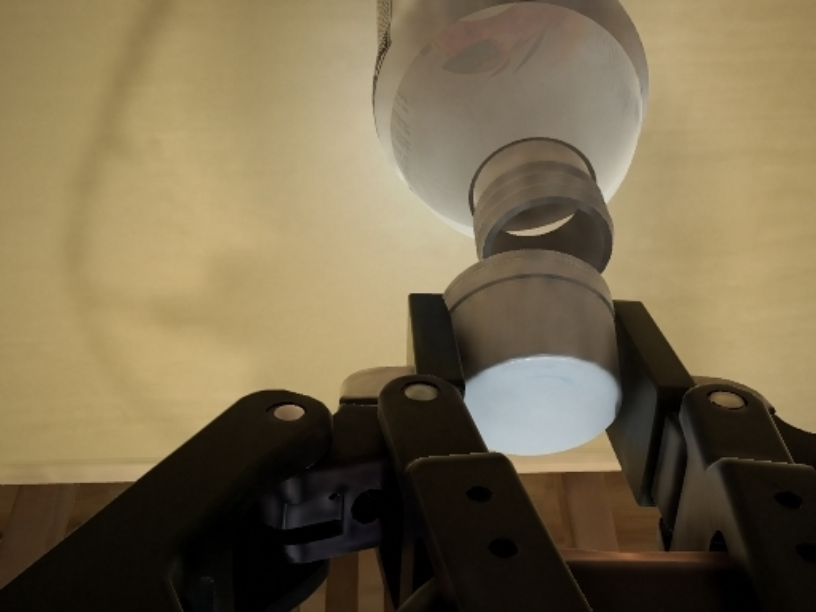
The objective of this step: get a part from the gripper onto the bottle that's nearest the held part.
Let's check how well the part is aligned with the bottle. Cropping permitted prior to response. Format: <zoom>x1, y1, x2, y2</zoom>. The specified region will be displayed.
<zoom>300, 30, 680, 410</zoom>
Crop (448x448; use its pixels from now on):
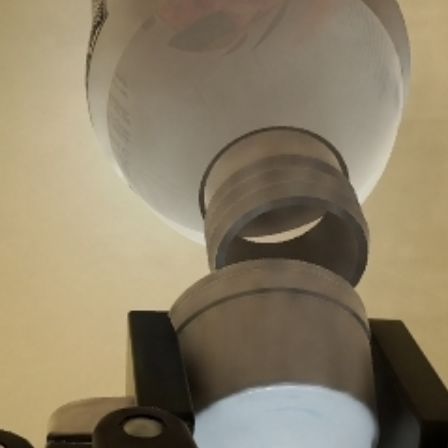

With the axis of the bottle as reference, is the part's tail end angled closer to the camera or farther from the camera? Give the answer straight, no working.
Farther

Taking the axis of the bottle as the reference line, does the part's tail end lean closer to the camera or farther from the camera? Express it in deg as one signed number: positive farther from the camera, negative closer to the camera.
7

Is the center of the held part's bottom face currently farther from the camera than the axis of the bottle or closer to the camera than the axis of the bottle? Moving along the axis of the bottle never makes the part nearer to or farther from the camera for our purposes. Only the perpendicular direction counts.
Farther

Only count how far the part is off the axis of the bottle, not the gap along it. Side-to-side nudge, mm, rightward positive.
7 mm

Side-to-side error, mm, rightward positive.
-7 mm

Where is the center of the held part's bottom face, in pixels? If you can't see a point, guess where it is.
(263,331)

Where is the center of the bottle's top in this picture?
(291,261)

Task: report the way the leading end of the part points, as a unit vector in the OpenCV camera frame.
[-0.01, -0.73, 0.68]

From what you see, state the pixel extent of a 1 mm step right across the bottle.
6.2

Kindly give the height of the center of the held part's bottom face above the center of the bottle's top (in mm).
8 mm

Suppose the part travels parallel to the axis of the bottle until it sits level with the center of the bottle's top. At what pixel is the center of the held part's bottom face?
(257,299)

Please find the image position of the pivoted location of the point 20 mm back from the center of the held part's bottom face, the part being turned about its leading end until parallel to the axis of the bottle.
(280,418)

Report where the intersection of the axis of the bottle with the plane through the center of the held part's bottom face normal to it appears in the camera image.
(299,293)
